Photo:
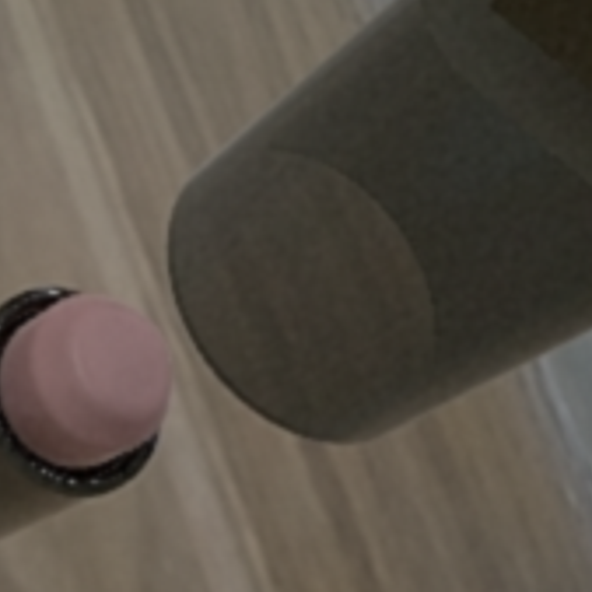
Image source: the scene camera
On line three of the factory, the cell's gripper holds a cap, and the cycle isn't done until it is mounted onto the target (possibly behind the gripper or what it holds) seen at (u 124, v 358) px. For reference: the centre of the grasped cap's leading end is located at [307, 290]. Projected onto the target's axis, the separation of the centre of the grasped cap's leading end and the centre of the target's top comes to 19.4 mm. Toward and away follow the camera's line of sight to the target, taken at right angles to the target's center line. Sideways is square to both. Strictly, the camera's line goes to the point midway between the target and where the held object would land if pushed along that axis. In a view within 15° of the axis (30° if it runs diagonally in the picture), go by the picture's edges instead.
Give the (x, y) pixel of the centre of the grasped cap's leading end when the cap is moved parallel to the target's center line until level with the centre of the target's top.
[120, 391]
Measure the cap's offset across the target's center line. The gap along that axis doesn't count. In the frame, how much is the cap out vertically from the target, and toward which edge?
2 mm, toward the bottom edge
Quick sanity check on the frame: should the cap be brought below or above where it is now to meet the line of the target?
Above
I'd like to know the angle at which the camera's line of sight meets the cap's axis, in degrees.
45
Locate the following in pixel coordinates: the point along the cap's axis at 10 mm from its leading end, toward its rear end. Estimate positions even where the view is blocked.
[426, 209]
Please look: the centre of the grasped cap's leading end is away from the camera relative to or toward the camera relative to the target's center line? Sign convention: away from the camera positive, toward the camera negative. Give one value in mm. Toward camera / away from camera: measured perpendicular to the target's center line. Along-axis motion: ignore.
-2
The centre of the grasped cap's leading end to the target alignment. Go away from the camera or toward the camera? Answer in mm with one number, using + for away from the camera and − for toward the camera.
2
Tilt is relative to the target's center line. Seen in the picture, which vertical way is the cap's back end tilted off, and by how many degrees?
Up, 4°
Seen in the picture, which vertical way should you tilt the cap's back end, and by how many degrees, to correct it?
Down, 4°
